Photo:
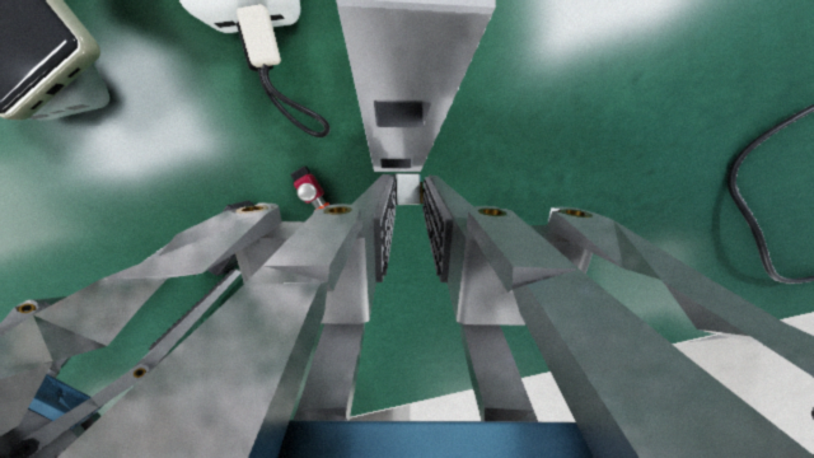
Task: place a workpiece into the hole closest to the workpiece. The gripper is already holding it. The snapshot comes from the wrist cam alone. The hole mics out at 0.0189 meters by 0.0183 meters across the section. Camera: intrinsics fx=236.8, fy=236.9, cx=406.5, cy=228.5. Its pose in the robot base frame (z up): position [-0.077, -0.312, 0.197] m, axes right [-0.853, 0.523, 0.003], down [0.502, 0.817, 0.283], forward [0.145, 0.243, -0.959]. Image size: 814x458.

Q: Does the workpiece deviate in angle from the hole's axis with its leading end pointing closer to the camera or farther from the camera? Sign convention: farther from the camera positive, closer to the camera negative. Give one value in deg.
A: -10
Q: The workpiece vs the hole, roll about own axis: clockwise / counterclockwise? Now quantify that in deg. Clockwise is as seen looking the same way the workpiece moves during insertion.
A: 20° clockwise
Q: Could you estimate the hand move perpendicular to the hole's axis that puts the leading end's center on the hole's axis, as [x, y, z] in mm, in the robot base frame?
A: [4.2, -1.4, -2.7]
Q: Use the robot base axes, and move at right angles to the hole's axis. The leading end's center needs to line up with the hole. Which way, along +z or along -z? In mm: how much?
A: Can't tell exactly from this view: probably between 11.0 mm -z and 0.0 mm. A closer look or another angle would help.
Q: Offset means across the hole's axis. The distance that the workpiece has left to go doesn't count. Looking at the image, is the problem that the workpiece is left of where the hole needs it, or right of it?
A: It's right of it.
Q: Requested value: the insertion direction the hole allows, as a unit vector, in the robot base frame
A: [-0.48, -0.81, -0.33]
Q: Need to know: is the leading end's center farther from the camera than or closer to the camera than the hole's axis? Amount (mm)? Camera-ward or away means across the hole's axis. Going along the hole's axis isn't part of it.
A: Unclear from this view: probably between 7.0 mm closer and 4.0 mm farther. A closer look or another angle would help.
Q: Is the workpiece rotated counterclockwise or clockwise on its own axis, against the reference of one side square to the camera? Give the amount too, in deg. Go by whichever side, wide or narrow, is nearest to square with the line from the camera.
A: 24° clockwise
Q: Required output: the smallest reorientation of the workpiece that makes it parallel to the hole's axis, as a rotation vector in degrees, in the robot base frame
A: [9, -5, -1]
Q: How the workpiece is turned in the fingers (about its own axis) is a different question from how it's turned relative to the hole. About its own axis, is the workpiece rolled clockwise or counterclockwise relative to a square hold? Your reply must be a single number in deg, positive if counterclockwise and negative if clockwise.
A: -25
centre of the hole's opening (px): (396, 163)
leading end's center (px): (404, 174)
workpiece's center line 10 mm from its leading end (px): (404, 192)
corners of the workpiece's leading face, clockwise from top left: (386, 175), (396, 172), (423, 173), (410, 176)
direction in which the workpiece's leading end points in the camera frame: [-0.03, -0.99, -0.13]
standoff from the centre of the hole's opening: 7.3 mm
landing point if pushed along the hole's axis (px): (404, 162)
